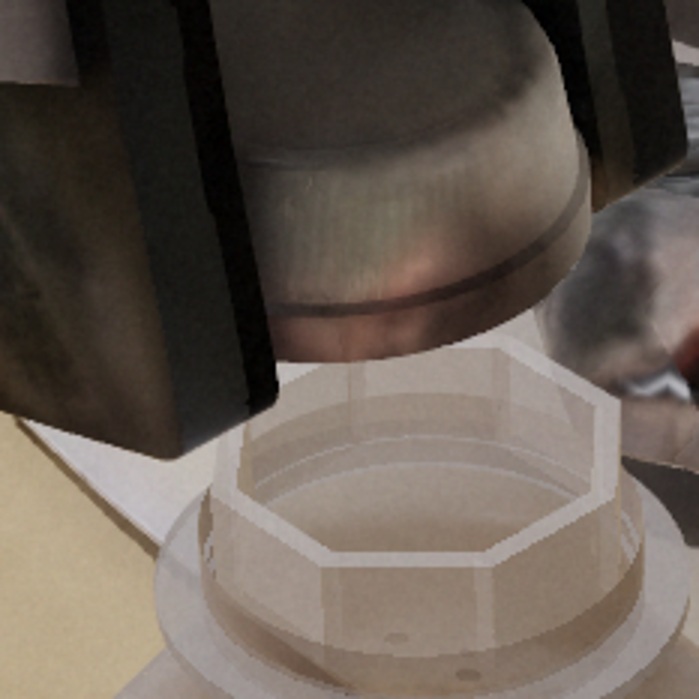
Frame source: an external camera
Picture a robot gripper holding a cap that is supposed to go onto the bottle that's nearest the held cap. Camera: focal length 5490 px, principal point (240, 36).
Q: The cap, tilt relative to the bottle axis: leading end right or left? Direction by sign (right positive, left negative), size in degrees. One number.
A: 1.0
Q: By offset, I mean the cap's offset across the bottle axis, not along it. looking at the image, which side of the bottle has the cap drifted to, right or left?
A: left
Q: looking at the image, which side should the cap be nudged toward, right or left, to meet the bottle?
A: right
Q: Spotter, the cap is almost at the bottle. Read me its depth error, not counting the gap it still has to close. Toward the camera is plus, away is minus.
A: -10.3 mm
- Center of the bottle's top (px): (418, 445)
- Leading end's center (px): (338, 221)
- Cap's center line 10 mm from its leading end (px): (328, 73)
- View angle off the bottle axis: 55.2 deg
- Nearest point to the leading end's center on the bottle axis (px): (414, 317)
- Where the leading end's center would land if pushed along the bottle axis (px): (343, 347)
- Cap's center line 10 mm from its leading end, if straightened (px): (332, 74)
